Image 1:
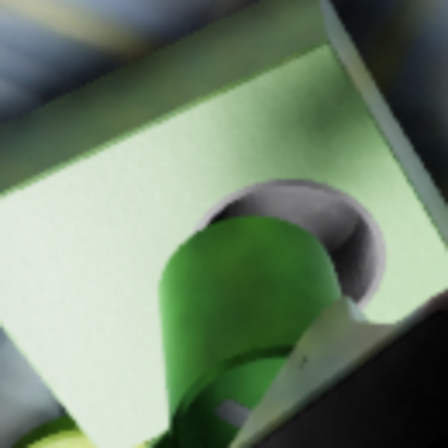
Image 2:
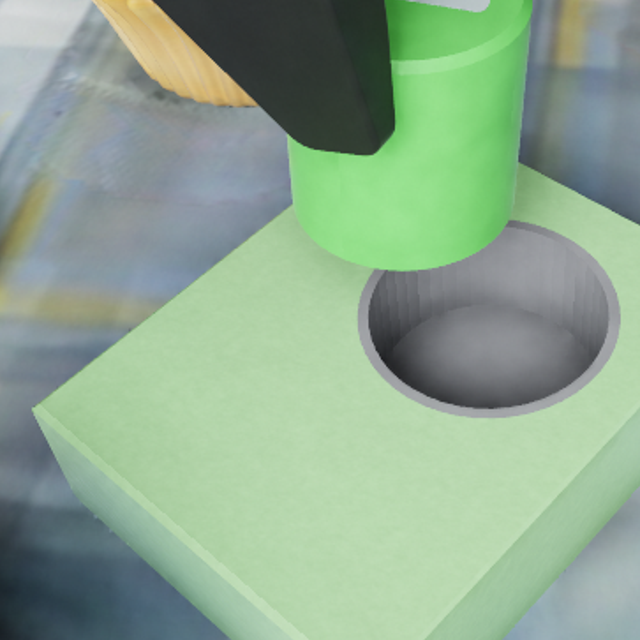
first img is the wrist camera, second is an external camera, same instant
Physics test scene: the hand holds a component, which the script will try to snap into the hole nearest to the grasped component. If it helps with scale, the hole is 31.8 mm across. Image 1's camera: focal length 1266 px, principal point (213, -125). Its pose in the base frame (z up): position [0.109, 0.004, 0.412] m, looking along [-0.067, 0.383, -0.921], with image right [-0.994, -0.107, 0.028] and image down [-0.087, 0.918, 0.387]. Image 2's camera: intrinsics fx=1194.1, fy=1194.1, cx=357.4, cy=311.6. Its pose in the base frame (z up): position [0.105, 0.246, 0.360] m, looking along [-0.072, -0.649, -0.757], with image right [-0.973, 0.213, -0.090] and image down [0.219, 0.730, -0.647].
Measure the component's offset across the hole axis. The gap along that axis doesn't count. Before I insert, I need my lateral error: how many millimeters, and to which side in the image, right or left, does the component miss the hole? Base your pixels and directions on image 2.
10.2 mm, left
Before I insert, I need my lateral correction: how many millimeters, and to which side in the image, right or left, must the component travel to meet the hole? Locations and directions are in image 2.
10.2 mm, right
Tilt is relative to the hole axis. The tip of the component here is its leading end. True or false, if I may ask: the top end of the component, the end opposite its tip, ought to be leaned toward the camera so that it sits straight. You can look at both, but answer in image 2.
True
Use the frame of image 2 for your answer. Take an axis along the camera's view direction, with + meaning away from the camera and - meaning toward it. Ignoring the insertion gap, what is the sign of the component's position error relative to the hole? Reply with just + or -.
+
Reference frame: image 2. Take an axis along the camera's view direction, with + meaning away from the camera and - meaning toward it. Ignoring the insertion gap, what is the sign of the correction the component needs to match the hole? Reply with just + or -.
-
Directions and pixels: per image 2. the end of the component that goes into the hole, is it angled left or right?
left
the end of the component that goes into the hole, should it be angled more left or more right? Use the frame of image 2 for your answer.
right
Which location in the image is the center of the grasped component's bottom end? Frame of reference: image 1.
(246, 286)
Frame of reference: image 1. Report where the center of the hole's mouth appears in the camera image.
(285, 263)
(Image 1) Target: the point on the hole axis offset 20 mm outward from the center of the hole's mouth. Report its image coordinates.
(295, 348)
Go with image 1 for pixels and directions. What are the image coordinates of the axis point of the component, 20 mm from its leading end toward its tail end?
(263, 379)
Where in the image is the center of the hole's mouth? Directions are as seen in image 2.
(487, 311)
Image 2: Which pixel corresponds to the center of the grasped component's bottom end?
(403, 198)
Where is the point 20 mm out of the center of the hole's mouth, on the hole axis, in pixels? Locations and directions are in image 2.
(485, 204)
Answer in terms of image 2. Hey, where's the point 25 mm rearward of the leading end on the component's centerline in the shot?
(403, 30)
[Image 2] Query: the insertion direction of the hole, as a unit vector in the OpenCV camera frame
[0.09, 0.65, 0.76]
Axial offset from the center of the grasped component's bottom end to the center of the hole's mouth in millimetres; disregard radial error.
16.0 mm
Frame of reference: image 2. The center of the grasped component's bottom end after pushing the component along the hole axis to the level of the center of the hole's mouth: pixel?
(410, 282)
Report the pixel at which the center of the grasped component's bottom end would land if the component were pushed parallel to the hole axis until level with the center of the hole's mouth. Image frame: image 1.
(241, 221)
